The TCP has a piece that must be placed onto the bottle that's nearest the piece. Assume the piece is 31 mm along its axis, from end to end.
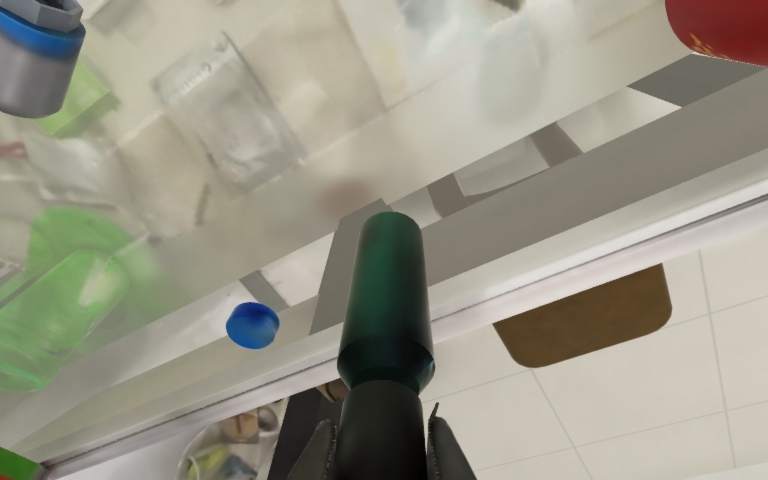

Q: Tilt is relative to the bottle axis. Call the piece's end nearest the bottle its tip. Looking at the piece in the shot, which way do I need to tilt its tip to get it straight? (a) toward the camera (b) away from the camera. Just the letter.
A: a
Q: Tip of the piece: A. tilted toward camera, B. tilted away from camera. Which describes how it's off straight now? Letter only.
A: B
